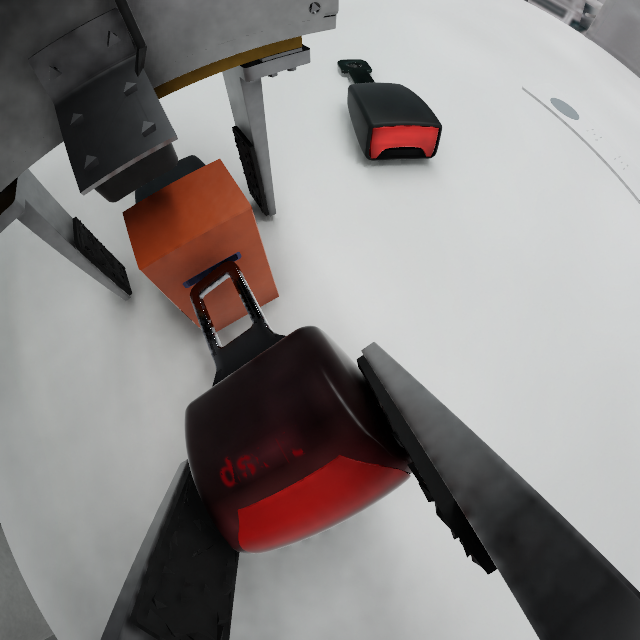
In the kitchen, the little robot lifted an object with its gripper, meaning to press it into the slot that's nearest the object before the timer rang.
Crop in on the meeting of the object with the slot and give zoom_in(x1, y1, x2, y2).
zoom_in(80, 240, 380, 540)
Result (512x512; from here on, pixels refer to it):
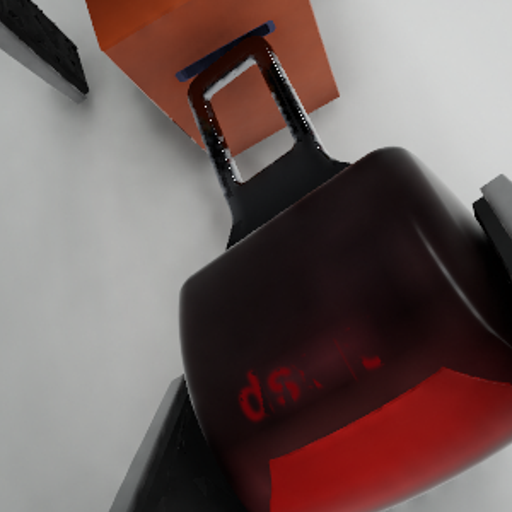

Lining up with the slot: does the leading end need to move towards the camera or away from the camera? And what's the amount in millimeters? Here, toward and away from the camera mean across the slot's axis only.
away, 4.6 mm

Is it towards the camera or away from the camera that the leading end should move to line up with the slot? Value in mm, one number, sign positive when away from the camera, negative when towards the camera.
4.6

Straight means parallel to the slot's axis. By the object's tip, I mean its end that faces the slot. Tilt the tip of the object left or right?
Left

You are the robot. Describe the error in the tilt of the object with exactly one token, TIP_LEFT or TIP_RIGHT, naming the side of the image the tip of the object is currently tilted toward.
TIP_RIGHT

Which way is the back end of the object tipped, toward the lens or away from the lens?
Toward the lens

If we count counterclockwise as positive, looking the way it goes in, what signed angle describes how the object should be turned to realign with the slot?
-13°
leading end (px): (223, 59)
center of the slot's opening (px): (225, 51)
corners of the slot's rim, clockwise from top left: (179, 71), (266, 22), (271, 32), (186, 80)
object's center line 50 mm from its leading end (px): (322, 272)
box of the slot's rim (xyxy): [179, 22, 271, 80]
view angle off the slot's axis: 56°
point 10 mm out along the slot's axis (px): (243, 86)
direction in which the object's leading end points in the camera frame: [-0.48, -0.75, 0.45]
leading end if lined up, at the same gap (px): (233, 67)
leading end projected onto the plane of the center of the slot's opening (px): (214, 43)
